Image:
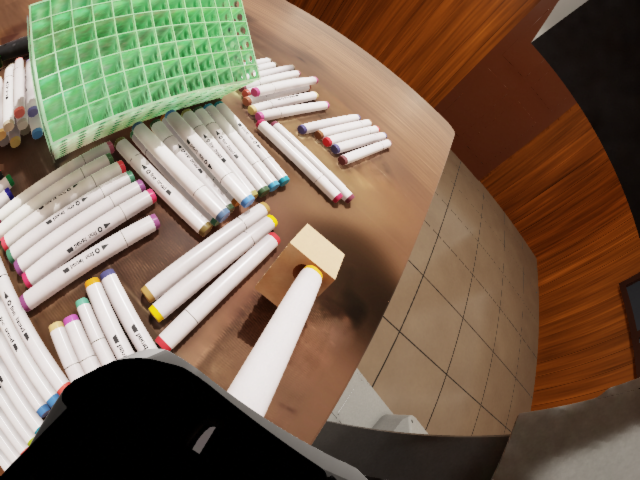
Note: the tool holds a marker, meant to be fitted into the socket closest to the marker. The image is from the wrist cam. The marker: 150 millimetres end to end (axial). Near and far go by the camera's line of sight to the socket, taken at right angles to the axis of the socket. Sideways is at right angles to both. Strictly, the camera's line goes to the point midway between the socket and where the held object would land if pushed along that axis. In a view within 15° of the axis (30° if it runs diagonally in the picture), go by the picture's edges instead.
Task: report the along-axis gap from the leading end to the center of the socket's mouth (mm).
0.7 mm
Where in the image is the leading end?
x=312, y=274
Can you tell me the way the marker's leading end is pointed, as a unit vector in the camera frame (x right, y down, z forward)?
[0.21, -0.35, 0.91]
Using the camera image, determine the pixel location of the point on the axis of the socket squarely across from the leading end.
x=304, y=275
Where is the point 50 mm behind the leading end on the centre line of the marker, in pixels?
x=289, y=318
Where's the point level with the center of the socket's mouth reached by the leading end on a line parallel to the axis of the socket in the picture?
x=312, y=273
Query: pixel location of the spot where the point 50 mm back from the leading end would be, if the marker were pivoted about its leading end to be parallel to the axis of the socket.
x=287, y=317
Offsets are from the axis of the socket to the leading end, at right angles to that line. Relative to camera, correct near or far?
Far
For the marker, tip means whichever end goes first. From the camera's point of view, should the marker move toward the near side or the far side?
Toward the far side.
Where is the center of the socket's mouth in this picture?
x=304, y=275
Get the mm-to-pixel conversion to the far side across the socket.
1.3
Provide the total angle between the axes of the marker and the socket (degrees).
1°
